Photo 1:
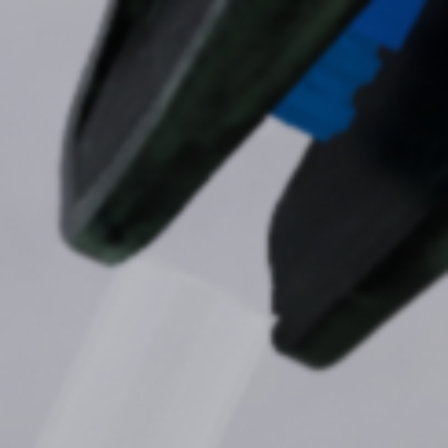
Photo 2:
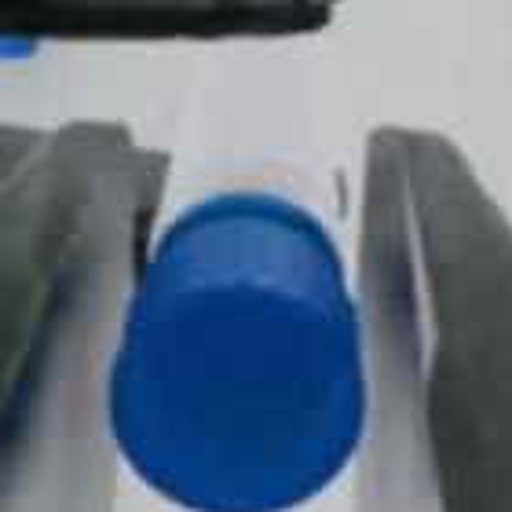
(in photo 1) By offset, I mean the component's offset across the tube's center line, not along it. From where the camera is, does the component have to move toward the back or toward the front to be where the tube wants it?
front

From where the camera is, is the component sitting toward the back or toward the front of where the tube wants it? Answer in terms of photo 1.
back

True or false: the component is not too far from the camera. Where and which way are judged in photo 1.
False

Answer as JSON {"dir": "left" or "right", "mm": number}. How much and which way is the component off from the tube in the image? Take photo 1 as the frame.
{"dir": "left", "mm": 0.8}

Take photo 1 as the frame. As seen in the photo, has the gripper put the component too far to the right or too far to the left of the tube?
It has put it too far to the left.

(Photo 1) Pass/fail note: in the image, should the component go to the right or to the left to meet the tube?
To the right

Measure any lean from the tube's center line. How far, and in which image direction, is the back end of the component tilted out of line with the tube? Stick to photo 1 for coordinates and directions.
3° to the right

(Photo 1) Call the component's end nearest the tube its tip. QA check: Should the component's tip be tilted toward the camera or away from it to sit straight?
The tip should be tilted 7° toward the camera.
